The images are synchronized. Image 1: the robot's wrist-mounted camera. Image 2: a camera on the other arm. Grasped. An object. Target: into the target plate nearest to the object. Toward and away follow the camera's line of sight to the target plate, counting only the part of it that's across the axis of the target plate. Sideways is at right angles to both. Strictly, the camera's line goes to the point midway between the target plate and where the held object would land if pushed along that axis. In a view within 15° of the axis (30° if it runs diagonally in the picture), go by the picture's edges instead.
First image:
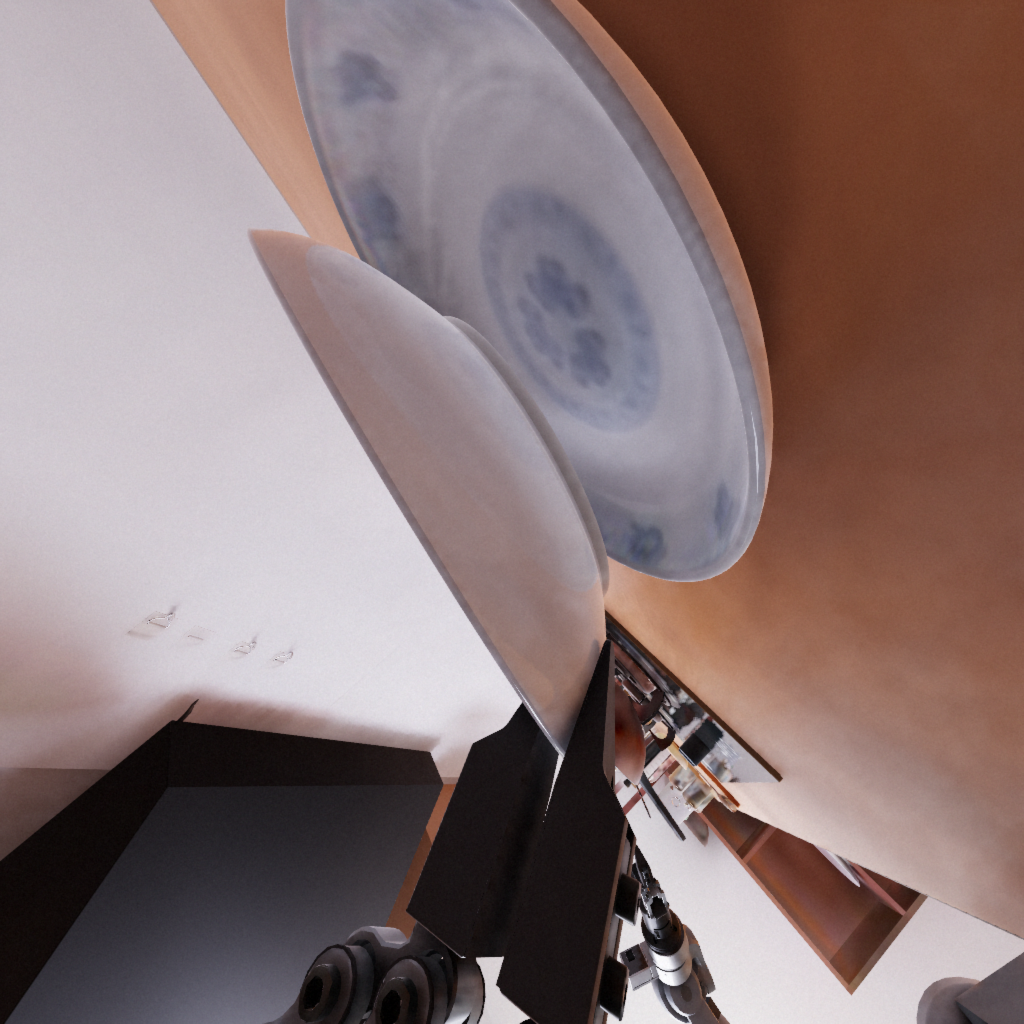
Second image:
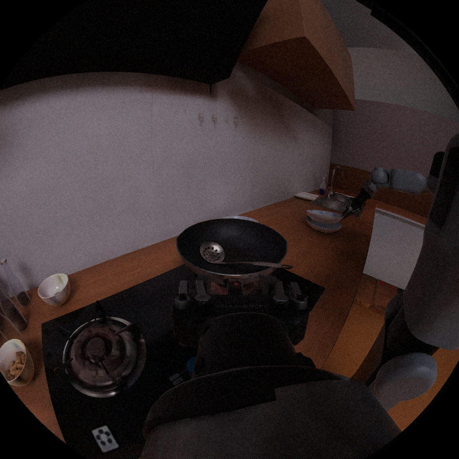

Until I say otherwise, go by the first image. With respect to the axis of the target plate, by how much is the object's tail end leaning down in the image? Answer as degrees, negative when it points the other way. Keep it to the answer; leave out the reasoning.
-10

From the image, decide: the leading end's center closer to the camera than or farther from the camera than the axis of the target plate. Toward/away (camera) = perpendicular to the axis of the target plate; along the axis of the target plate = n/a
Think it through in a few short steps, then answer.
The first image: leading end at [514, 470], target plate at [498, 385]
The second image: leading end at [324, 220], target plate at [323, 221]
Let g be the gap along the axis, d the offset away from the first image's camera, and s the offset downward in the first image
s ≈ 30.5 mm
In the first image it looks 15.6 mm out along the axis: 0.95 g + 0.31 d - 0.03 s = 15.6
In the second image it looks 0.5 mm across the axis (right is positive): -0.9 d + 0.44 s = 0.5
Solving: g = 12.7 mm, d = 14.4 mm
Answer: farther
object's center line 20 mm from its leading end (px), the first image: [474, 493]
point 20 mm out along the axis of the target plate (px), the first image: [458, 417]
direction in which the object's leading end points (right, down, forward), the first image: [0.85, -0.51, 0.16]
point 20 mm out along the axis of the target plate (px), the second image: [324, 217]
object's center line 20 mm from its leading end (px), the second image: [324, 217]
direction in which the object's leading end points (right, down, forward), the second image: [-0.03, 0.97, 0.25]
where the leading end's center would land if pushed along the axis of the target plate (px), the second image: [323, 223]
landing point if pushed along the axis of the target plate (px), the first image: [536, 451]
